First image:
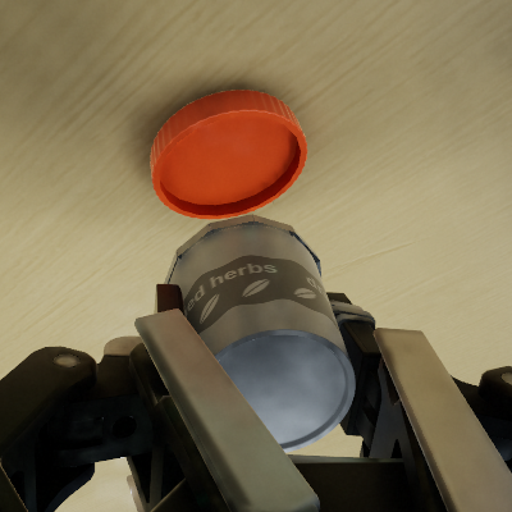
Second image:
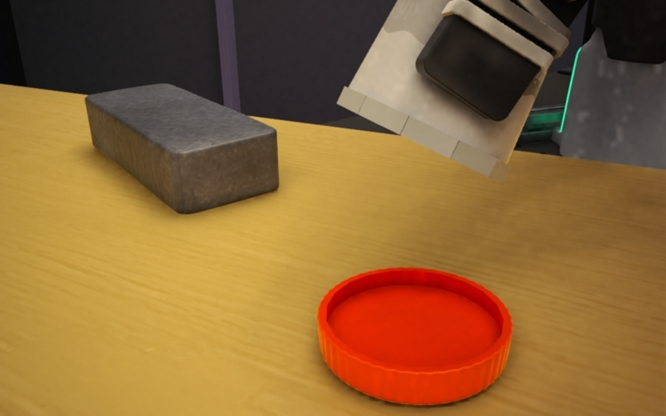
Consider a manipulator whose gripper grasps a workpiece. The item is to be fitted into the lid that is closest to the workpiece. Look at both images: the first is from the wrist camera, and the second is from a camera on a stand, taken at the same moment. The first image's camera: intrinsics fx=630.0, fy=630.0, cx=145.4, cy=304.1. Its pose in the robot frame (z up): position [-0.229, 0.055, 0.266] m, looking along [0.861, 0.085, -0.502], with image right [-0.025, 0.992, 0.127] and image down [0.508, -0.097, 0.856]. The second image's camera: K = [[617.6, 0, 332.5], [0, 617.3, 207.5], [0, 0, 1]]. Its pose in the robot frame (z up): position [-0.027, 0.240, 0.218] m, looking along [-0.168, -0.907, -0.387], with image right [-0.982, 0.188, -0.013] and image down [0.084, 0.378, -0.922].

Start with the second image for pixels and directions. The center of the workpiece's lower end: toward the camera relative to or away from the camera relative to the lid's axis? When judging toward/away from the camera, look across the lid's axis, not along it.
away

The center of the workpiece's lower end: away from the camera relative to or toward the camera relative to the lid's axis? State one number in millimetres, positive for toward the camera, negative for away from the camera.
-5.7

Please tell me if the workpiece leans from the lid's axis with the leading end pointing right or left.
left

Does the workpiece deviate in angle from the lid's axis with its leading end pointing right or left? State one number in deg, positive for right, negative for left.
-24
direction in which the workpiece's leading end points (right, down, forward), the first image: [-0.02, -0.52, 0.85]
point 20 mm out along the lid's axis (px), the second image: (416, 245)
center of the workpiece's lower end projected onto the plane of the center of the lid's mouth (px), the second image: (411, 301)
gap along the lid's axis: 45.7 mm
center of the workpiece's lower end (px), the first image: (241, 286)
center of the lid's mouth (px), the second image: (413, 312)
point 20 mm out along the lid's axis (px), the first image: (242, 218)
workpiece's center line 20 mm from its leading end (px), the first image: (252, 324)
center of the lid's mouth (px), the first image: (229, 170)
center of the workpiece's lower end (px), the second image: (418, 142)

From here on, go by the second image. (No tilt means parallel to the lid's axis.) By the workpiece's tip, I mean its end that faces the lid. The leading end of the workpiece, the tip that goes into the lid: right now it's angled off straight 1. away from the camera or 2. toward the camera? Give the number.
2
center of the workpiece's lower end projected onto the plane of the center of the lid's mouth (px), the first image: (213, 169)
